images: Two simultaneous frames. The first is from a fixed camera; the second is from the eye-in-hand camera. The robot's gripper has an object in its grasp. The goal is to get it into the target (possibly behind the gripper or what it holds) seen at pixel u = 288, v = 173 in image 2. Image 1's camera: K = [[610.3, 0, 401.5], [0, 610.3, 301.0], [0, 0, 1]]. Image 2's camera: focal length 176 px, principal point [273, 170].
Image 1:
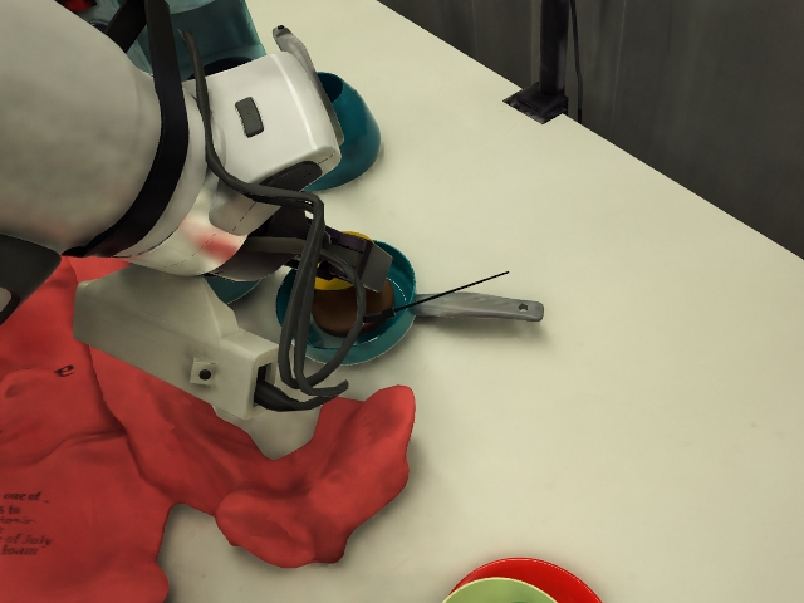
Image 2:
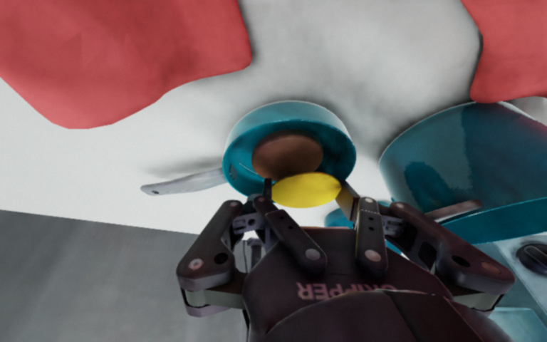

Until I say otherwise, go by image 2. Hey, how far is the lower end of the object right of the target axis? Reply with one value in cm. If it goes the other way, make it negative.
1.21

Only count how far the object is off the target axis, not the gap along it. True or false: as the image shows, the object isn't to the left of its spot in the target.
True

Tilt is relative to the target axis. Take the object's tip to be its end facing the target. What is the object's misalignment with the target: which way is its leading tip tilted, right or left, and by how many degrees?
Right, 2.4 degrees

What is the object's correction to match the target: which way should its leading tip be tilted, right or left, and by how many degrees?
Left, 2.4 degrees

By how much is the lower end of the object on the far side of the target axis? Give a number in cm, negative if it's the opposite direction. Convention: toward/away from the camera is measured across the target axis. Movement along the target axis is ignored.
2.20

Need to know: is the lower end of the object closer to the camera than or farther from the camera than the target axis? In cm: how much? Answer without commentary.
2.20 cm farther
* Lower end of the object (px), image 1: [338, 261]
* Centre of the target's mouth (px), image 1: [345, 290]
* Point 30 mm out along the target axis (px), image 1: [335, 264]
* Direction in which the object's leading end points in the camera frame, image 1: [0.12, 0.64, 0.76]
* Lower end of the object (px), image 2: [304, 191]
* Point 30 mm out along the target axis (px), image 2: [291, 204]
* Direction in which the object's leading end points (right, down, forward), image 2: [0.00, -0.81, 0.58]
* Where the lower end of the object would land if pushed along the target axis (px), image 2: [303, 184]
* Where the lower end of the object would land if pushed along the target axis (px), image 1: [340, 268]

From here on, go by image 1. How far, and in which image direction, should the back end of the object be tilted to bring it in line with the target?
2.5° to the left
